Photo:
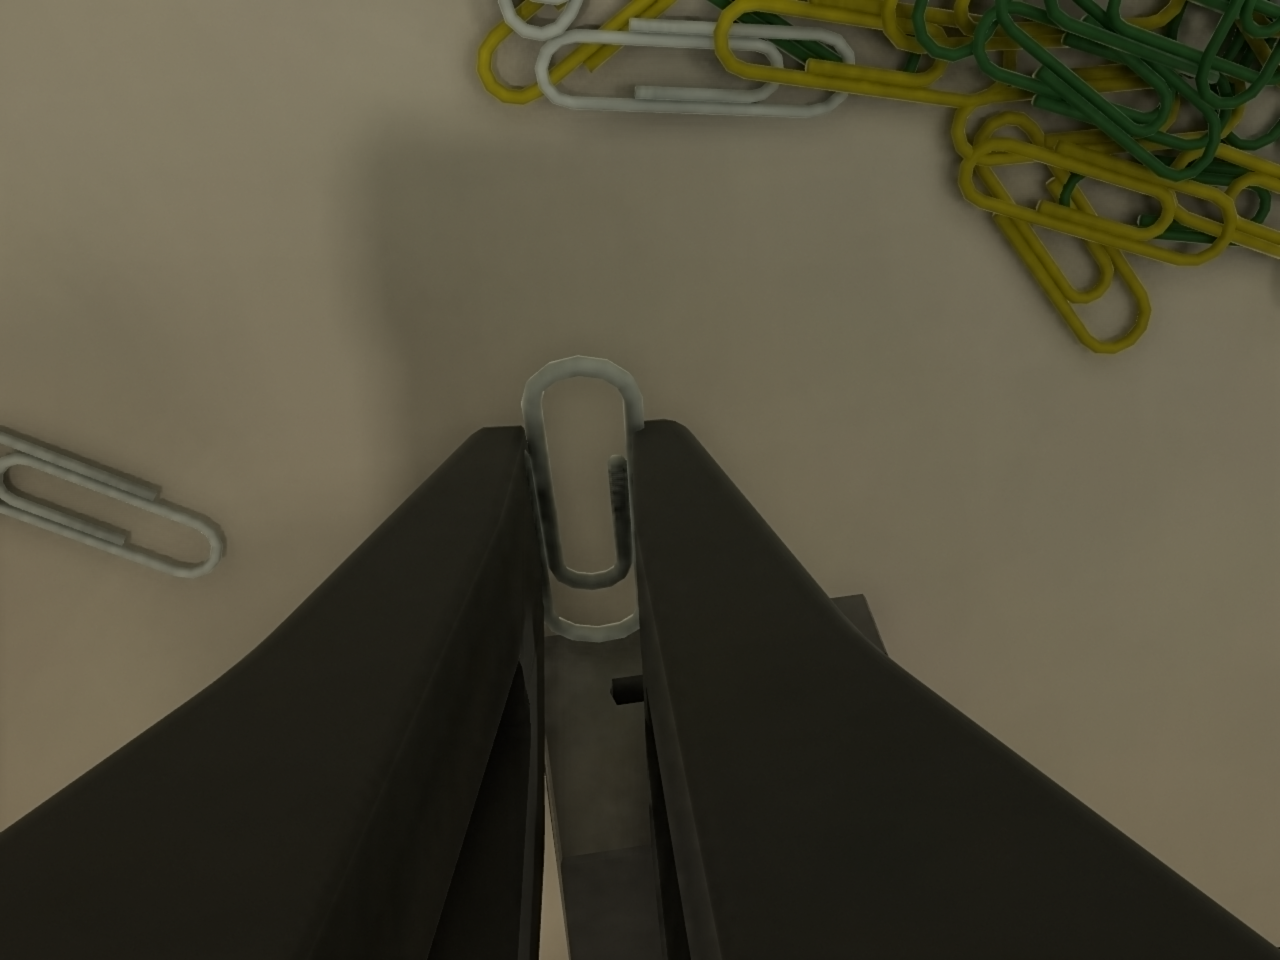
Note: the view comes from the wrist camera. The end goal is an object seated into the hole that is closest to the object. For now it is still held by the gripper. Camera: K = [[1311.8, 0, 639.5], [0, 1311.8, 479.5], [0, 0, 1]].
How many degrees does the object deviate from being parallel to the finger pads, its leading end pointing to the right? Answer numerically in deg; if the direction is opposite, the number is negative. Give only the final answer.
0

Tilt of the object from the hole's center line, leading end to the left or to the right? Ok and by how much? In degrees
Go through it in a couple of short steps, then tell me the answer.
Leading end at [598, 638]
20 mm back along its center line: [579, 465]
If it were straight, that would be at [585, 426]
The difference has a component of 6.6 px to the left
At about 16.42 px/mm, that's 6.6 / 16.42 = 0.4 mm
Its back end leans asin(0.4 / 20) = 1° that way, so its leading end points to the right
=> right, 1°

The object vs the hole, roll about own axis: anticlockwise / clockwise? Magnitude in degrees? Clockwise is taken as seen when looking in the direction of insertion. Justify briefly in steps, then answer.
Across its leading end, its midline runs from [558, 640] to [639, 636]
Matched to the hole, that would run from [558, 644] to [638, 632]
So it's rolled about 7° clockwise
=> clockwise, 7°

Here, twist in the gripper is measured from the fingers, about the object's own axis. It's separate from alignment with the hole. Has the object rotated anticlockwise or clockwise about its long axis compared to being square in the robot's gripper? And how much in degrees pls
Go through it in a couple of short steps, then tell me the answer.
Across its leading end, its midline runs from [558, 640] to [639, 636]
Square in the fingers, that would run from [558, 640] to [639, 636]
So it's rolled about 0°
=> 0°

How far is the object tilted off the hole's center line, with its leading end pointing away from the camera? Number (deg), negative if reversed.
9

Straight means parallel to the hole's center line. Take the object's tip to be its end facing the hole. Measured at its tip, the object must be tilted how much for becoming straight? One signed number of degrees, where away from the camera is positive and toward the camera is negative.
-9°

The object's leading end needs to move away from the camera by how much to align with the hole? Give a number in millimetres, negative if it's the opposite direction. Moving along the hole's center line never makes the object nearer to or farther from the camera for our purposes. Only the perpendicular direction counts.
0.5

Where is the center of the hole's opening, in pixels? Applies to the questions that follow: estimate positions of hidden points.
[672, 683]

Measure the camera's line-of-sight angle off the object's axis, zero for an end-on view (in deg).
31°

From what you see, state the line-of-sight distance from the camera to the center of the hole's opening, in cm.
10.0 cm

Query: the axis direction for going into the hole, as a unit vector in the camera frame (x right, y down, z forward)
[0.02, 0.74, 0.67]

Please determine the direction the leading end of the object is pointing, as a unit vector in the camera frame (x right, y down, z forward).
[0.04, 0.62, 0.79]

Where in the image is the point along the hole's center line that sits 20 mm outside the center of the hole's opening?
[671, 489]

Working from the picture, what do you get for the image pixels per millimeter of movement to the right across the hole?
13.2

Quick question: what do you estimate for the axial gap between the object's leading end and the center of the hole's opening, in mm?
6.0 mm

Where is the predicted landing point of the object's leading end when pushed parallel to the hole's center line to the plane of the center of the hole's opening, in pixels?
[602, 691]

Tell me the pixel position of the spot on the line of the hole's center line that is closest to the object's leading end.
[672, 630]
